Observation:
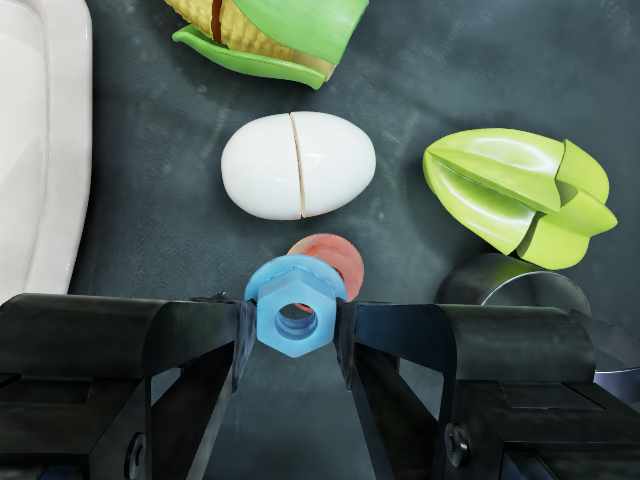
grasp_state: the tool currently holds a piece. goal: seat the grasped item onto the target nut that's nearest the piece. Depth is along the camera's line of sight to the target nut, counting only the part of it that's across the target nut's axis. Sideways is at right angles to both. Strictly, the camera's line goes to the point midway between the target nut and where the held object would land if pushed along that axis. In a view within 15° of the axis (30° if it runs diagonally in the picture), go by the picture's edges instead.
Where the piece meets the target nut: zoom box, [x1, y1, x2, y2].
[210, 200, 450, 440]
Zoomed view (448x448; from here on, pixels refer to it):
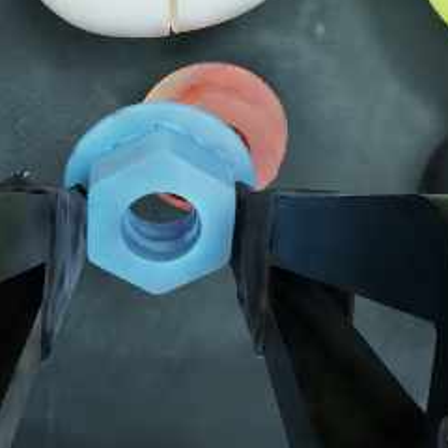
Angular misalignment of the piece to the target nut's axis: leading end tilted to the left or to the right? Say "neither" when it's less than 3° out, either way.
Right
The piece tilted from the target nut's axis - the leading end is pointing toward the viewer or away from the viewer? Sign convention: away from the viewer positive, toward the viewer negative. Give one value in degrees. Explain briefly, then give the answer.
Leading end at [160, 187]
10 mm back along its center line: [161, 217]
If it were straight, that would be at [165, 208]
The difference has a component of 7.0 px away from the viewer
At about 5.64 px/mm, that's 7.0 / 5.64 = 1.2 mm
Its tail end leans asin(1.2 / 10) = 7° that way, so its leading end points toward the viewer
=> -7
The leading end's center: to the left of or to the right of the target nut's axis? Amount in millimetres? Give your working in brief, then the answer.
Leading end at [160, 187], target nut at [220, 155]
Gap along the axis ≈ 16.6 mm
Pushed straight on, it lands at [154, 159]
Its miss has a component of 62.8 px to the left
Scale that way ≈ 4.92 px/mm
Offset = 62.8 / 4.92 = 12.8 mm
=> Left, 12.8 mm
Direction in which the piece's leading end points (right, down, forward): [-0.06, -0.35, 0.94]
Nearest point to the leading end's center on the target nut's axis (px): [234, 182]
